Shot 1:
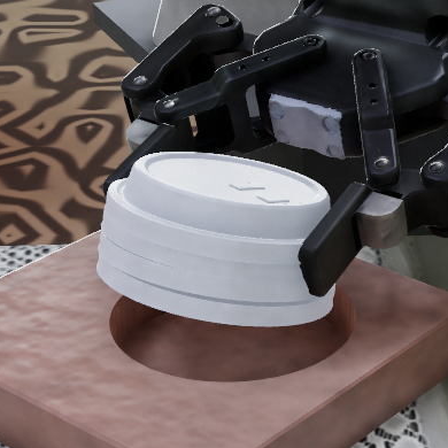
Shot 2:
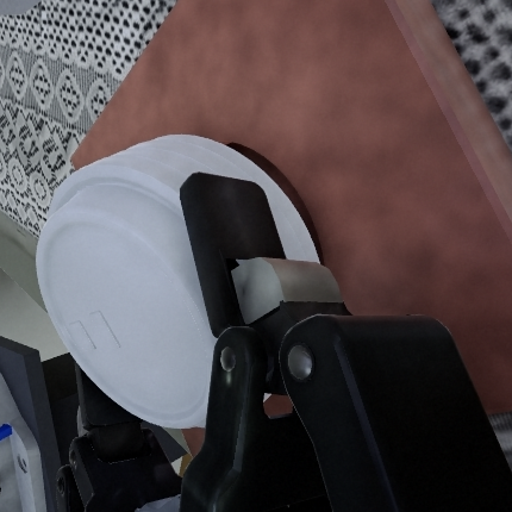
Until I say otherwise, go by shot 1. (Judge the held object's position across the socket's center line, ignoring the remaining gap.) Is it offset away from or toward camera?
Away
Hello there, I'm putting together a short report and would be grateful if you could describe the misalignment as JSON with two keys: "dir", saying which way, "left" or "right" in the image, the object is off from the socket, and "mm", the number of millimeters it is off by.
{"dir": "left", "mm": 5.8}
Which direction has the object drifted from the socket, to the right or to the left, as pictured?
It has drifted to the left.
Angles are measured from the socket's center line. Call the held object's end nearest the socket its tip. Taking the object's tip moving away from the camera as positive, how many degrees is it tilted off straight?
-12°
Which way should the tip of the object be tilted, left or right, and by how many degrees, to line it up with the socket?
Right, 11 degrees
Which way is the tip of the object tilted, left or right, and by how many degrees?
Left, 11 degrees
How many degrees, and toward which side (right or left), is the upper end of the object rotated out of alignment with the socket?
11° to the right
